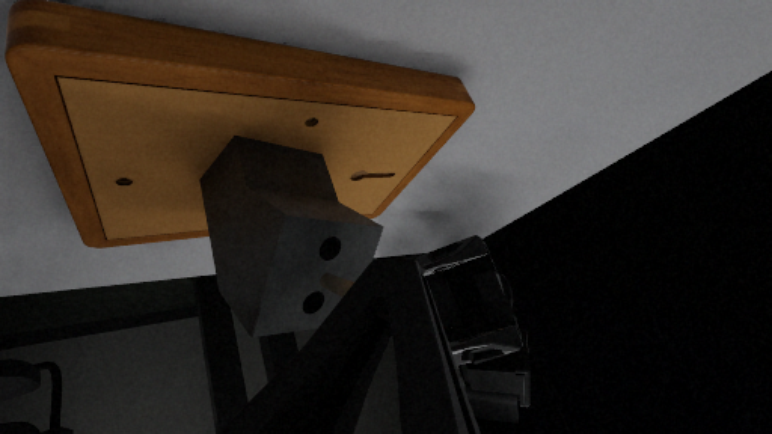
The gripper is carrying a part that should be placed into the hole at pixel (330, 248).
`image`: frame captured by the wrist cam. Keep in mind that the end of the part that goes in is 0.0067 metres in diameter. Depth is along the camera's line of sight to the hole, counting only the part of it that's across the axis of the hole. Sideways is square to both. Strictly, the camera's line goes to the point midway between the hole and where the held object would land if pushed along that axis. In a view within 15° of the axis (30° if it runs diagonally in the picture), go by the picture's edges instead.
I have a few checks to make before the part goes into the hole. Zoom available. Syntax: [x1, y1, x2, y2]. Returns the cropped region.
[270, 210, 430, 370]
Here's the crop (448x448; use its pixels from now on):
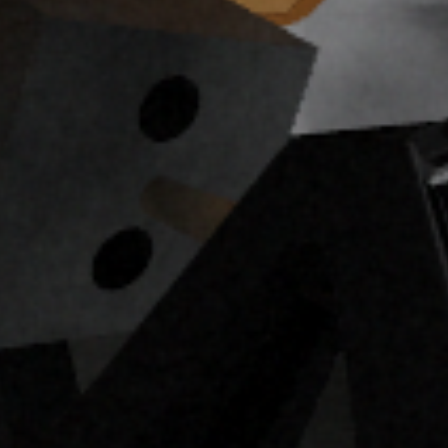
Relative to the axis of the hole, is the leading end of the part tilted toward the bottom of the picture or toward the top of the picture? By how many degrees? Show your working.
Leading end at (155, 195)
10 mm back along its center line: (213, 220)
If it were straight, that would be at (201, 235)
The difference has a component of 18.6 px toward the top of the picture
At about 8.94 px/mm, that's 18.6 / 8.94 = 2.1 mm
Its rear end leans asin(2.1 / 10) = 12° that way, so its leading end points toward the bottom of the picture
Answer: Down, 12°
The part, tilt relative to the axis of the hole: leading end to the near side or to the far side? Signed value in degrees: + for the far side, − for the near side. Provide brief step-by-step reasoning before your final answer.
If it were straight, the part would be seen about 44° from end-on
It's seen about 46° from end-on
Its rear end leans 46 - 44 = 2° to the far side, so its leading end points to the near side
Answer: -2
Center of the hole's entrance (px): (170, 109)
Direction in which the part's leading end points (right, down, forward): [-0.77, -0.18, 0.61]
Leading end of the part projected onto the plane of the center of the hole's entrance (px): (128, 173)
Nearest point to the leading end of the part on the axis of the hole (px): (197, 129)
